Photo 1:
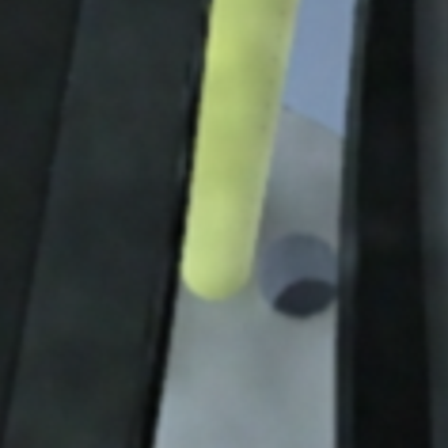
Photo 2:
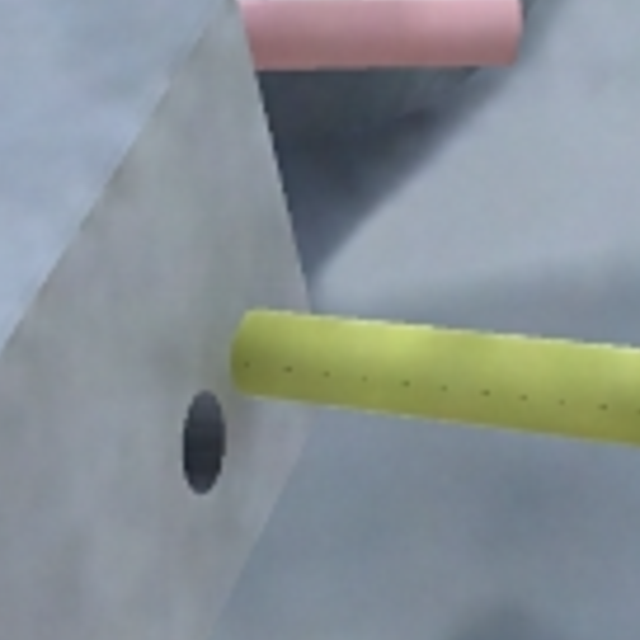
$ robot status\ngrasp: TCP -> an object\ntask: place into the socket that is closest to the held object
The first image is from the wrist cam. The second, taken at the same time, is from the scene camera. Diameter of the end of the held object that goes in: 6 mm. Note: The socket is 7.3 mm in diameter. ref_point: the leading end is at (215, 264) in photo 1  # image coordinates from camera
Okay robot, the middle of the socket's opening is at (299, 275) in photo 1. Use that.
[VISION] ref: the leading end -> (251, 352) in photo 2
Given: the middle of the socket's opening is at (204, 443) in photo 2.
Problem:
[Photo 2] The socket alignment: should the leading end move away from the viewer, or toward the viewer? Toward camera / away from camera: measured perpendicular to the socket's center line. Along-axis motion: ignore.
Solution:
toward

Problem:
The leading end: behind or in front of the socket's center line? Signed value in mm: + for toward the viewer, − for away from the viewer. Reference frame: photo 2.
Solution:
-3.0

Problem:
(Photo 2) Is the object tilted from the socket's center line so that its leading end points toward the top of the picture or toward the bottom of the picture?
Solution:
up

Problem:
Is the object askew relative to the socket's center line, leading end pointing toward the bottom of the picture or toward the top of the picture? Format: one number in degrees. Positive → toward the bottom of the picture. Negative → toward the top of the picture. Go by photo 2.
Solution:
-4.9

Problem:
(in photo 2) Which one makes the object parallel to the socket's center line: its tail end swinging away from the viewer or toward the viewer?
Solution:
away

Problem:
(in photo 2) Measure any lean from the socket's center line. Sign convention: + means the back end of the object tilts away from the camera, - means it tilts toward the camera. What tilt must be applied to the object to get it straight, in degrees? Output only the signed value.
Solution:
+4.5

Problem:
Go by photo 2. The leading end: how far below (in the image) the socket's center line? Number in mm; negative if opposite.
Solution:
-6.3

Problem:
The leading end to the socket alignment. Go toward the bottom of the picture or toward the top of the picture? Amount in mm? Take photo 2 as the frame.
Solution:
down, 6.3 mm
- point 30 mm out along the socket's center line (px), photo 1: (275, 183)
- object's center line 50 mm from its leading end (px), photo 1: (233, 126)
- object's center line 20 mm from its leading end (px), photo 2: (522, 384)
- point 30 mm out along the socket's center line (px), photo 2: (638, 461)
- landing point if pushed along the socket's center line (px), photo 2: (225, 352)
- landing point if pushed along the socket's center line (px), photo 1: (217, 269)

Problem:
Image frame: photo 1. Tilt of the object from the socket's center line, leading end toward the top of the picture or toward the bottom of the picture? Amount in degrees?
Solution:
up, 2.6°

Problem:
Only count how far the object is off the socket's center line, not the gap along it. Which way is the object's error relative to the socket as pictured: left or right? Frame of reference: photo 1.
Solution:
Left

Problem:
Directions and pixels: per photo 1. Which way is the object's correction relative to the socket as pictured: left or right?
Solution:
Right
